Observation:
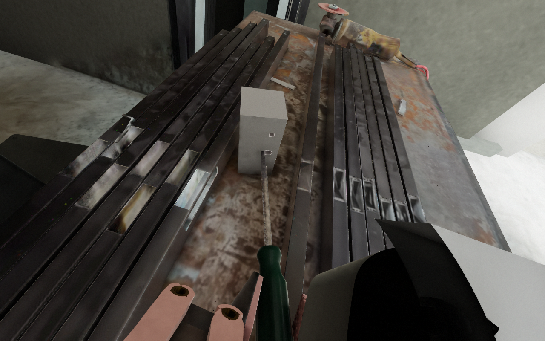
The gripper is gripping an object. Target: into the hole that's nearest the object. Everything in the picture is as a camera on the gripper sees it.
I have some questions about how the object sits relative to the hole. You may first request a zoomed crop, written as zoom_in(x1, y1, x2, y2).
zoom_in(220, 90, 320, 190)
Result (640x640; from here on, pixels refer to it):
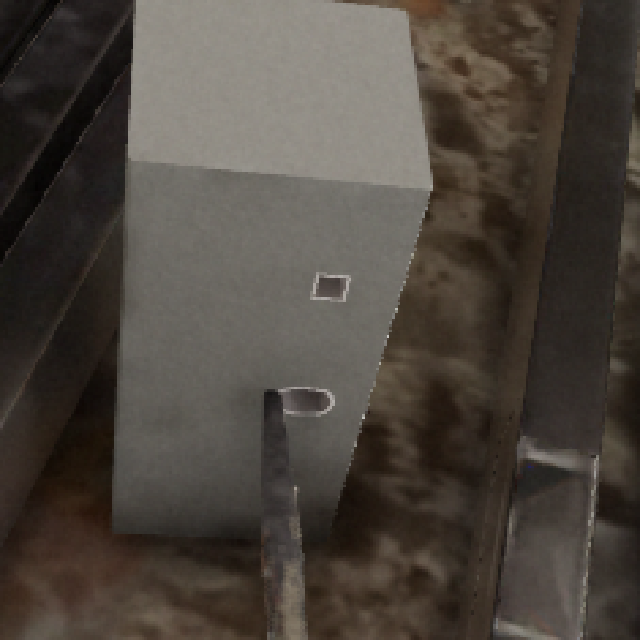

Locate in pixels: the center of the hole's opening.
[304, 401]

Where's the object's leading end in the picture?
[272, 391]

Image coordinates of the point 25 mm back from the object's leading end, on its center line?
[277, 475]

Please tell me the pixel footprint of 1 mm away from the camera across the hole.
3.3

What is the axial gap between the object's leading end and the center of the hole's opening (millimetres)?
0.7

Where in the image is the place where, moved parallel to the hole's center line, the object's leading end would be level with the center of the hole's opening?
[272, 389]

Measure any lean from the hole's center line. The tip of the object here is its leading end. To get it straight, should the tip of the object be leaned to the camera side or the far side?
Lean it 13° to the camera side.

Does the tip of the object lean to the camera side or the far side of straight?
It leans to the far side, by 13°.

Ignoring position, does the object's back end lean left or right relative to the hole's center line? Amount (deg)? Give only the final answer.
1° right

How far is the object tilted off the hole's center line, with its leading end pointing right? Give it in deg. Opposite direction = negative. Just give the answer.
-1

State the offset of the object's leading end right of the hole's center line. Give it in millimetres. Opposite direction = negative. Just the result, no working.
-6.1

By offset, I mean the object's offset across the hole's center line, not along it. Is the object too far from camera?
No

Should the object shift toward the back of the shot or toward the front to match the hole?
Toward the back
